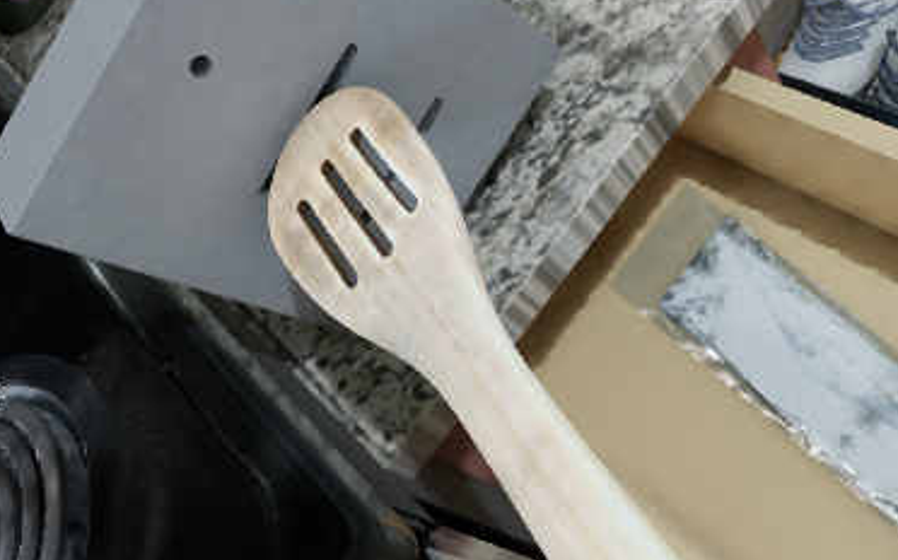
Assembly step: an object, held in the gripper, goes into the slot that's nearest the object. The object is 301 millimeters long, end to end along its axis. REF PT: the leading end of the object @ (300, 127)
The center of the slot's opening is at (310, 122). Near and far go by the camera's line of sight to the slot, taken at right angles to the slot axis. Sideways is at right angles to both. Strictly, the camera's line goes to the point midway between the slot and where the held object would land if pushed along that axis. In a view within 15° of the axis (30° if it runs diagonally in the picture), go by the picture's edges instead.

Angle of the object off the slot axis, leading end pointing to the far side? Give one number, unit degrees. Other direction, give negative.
1.4
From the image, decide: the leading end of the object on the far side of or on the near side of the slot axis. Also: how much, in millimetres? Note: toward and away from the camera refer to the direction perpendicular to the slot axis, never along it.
near side, 3.9 mm
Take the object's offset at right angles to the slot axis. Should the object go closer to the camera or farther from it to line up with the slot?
Farther
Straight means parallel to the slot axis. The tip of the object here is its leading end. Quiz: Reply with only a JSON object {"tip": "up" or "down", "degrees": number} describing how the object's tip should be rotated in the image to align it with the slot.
{"tip": "down", "degrees": 7.8}
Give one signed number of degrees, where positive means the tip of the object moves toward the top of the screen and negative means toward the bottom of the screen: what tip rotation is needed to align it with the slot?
-7.8
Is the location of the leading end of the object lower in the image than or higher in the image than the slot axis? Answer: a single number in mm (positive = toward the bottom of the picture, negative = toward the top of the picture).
3.3
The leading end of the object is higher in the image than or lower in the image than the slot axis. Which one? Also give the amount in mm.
lower, 3.3 mm
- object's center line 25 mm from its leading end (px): (329, 168)
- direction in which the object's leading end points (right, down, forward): [-0.45, -0.59, 0.67]
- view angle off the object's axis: 35.9°
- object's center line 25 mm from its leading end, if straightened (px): (338, 161)
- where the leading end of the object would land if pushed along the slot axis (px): (296, 123)
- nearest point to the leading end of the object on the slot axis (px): (315, 126)
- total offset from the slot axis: 5.1 mm
